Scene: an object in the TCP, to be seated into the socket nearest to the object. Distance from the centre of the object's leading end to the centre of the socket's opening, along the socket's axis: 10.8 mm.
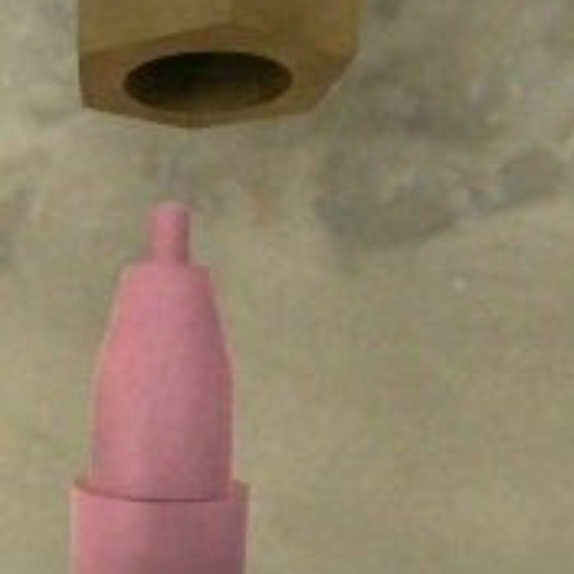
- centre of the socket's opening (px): (206, 85)
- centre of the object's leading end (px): (169, 200)
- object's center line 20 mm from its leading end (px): (163, 387)
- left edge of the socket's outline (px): (122, 87)
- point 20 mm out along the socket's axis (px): (200, 284)
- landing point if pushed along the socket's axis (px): (172, 96)
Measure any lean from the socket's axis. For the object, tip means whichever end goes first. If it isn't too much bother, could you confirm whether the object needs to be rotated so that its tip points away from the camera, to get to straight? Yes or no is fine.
Yes
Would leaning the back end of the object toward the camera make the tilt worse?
No
